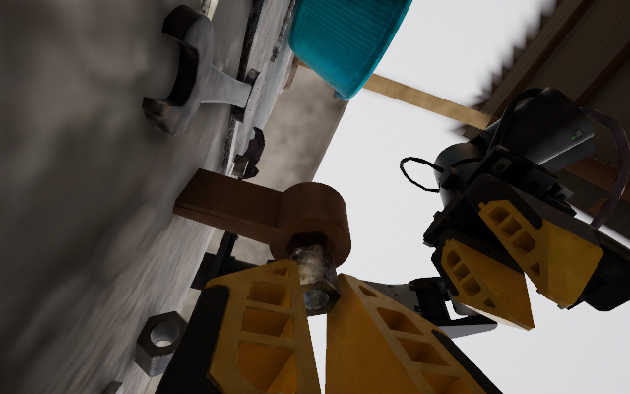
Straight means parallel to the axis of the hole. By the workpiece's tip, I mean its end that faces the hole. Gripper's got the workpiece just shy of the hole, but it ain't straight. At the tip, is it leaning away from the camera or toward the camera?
Away
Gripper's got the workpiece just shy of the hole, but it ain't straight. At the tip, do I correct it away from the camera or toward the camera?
Toward
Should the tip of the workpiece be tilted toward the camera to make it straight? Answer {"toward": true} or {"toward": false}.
{"toward": true}
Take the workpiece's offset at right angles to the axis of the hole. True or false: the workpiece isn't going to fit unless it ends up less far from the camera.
True
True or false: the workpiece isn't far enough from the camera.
False
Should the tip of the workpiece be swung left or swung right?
It should be swung right.
